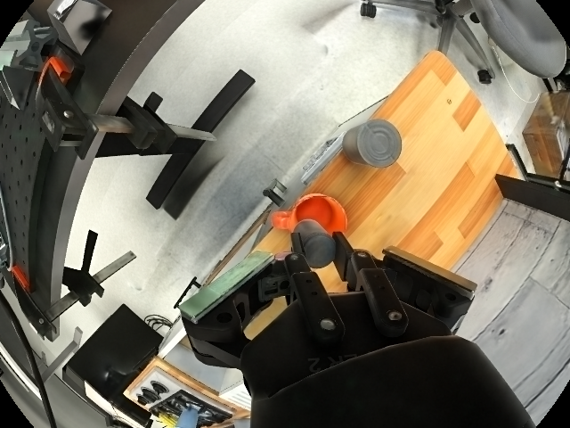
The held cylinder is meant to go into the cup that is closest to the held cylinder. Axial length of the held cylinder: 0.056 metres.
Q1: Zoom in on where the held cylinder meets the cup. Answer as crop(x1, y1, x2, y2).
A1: crop(250, 130, 390, 270)
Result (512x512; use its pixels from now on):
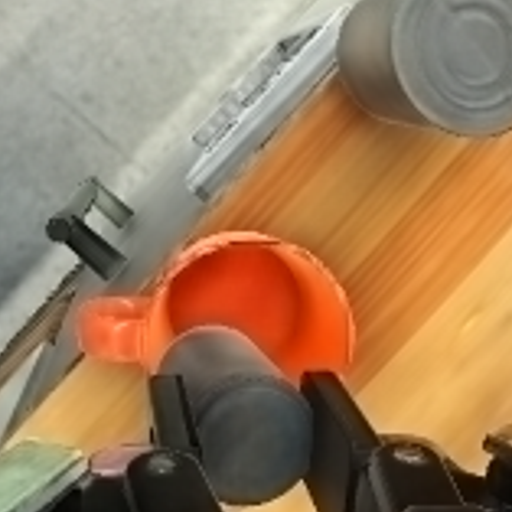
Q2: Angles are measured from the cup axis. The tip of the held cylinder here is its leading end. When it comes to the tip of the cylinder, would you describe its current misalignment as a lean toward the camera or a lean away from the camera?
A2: Away
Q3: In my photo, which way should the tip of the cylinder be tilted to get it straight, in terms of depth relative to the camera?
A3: Toward the camera
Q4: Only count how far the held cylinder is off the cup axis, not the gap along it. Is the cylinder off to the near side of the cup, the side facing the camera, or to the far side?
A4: far
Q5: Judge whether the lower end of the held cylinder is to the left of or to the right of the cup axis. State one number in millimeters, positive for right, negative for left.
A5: -12.0
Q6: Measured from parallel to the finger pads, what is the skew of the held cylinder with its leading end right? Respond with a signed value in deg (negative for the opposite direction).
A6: -1
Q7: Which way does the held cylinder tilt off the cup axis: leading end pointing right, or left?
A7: left
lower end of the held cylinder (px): (210, 378)
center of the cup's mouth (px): (248, 344)
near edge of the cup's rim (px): (222, 247)
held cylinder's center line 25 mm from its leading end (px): (226, 405)
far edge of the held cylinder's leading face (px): (225, 428)
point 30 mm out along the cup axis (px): (262, 382)
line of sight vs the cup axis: 19 degrees
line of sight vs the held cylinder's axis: 16 degrees
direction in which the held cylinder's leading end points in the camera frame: [-0.05, -0.16, 0.99]
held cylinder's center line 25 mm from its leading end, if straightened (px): (217, 416)
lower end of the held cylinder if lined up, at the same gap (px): (253, 358)
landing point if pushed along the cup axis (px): (207, 363)
